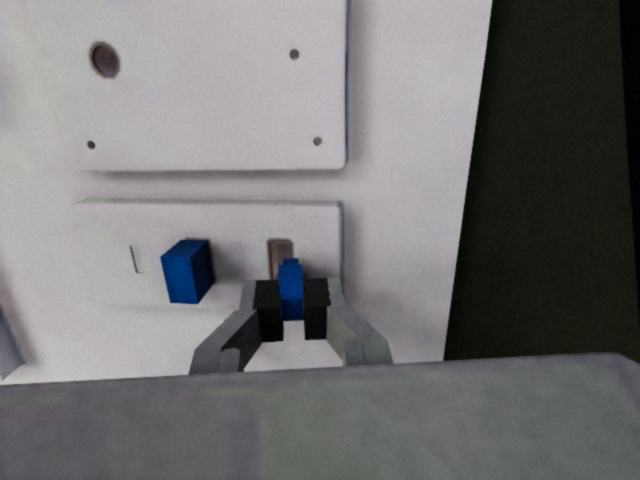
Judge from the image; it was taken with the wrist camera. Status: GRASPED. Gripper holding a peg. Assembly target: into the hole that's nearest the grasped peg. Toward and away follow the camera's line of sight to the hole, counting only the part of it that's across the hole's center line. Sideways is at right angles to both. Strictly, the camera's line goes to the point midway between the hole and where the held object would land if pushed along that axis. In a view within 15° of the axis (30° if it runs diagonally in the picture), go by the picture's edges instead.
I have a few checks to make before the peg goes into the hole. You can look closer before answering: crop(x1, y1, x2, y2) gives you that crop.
crop(240, 210, 370, 340)
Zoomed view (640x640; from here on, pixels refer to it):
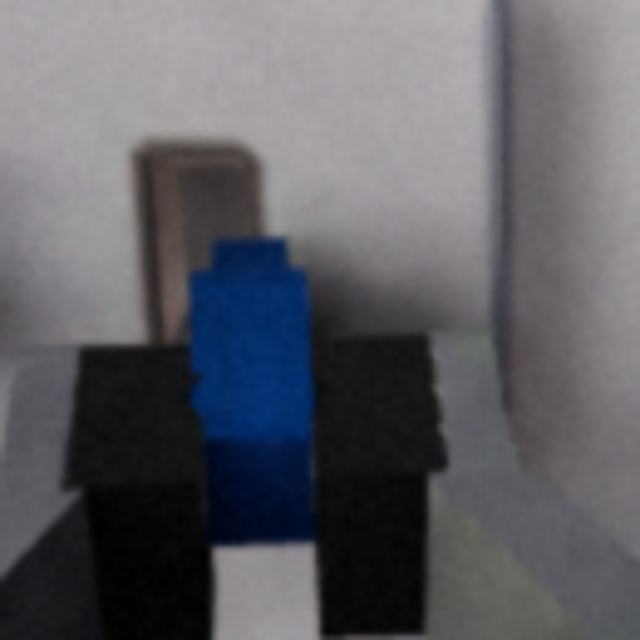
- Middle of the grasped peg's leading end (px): (255, 329)
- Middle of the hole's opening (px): (201, 263)
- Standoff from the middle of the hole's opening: 2.1 mm
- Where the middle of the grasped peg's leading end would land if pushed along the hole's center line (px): (259, 318)
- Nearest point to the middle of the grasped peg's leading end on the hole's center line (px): (196, 274)
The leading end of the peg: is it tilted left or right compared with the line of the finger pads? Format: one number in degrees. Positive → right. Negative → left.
0
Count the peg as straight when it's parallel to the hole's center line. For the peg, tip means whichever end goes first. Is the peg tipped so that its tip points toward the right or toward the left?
Its tip points toward the left.
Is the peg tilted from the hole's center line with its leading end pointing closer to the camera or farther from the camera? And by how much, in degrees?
Farther, 4°
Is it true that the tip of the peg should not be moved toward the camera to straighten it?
No
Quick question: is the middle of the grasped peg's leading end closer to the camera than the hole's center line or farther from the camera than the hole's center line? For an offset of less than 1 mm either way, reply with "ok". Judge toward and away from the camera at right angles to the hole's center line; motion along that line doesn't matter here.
Farther
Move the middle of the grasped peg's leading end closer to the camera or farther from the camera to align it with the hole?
Closer
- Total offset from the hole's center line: 7.2 mm
